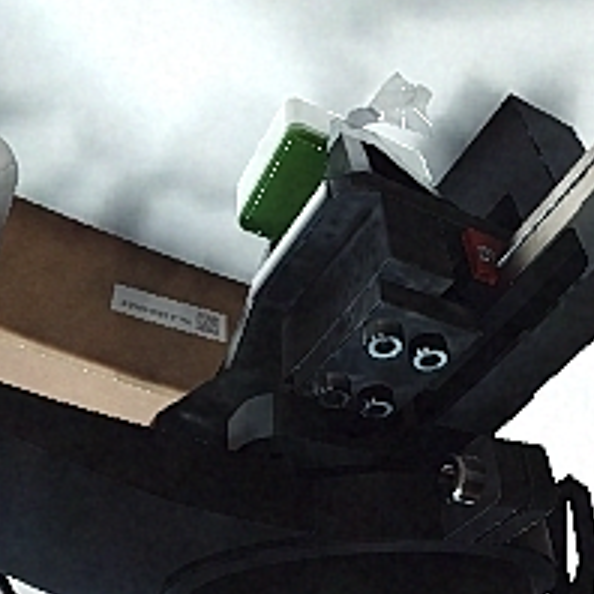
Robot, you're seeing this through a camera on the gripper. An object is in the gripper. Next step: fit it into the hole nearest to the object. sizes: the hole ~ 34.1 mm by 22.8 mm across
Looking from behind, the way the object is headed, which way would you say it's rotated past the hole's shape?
Counterclockwise.

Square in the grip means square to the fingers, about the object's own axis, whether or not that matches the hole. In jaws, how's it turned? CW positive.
-7°

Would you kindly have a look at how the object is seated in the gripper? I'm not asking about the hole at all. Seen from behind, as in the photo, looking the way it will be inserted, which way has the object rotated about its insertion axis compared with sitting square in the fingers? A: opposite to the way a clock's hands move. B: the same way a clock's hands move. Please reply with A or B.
A

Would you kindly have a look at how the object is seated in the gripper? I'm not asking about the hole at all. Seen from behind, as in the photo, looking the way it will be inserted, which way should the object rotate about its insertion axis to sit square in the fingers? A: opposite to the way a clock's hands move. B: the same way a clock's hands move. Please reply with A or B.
B
